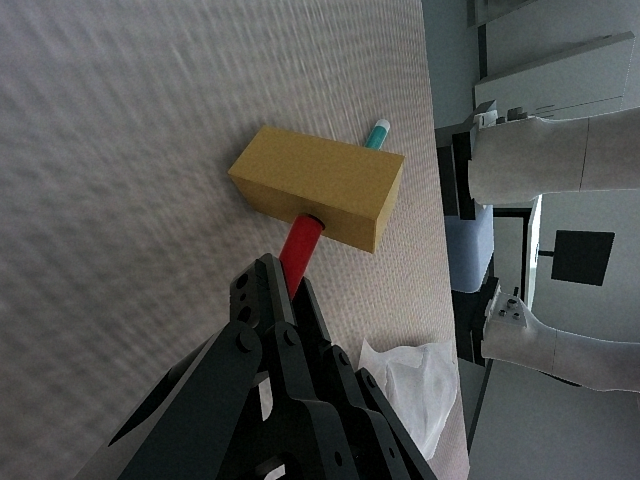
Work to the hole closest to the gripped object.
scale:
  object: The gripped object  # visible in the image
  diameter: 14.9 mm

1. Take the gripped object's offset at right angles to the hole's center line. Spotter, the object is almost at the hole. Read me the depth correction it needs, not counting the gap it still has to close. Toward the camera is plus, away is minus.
-7.4 mm
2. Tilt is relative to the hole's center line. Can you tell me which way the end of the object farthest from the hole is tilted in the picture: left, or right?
Right
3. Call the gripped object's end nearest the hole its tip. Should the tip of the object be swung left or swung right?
It should be swung right.
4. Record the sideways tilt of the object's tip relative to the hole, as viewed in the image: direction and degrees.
Left, 5.7°
